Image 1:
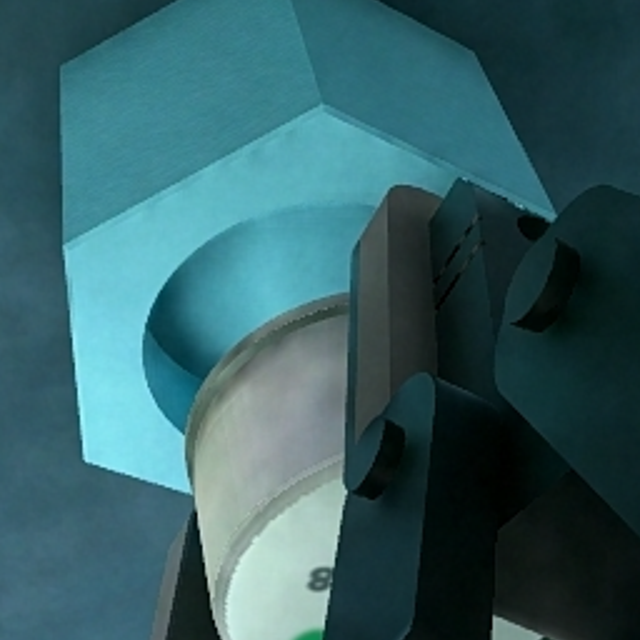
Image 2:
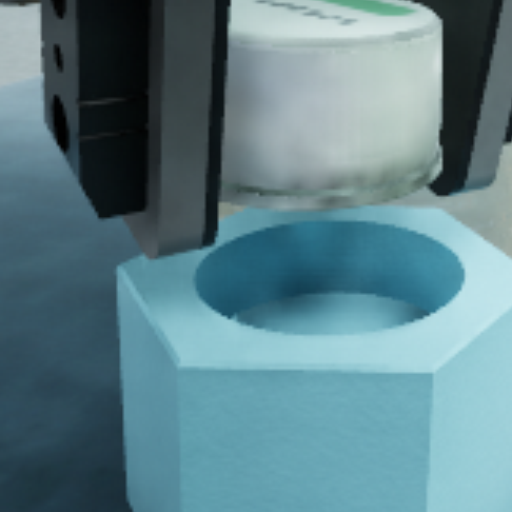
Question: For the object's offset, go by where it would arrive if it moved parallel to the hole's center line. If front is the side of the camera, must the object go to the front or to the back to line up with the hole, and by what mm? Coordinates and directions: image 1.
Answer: To the back, 2 mm.
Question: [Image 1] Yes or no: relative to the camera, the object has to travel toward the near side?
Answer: No
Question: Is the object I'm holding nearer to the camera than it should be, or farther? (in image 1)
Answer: It's nearer than it should be.
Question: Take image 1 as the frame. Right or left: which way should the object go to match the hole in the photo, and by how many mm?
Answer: Left, 3 mm
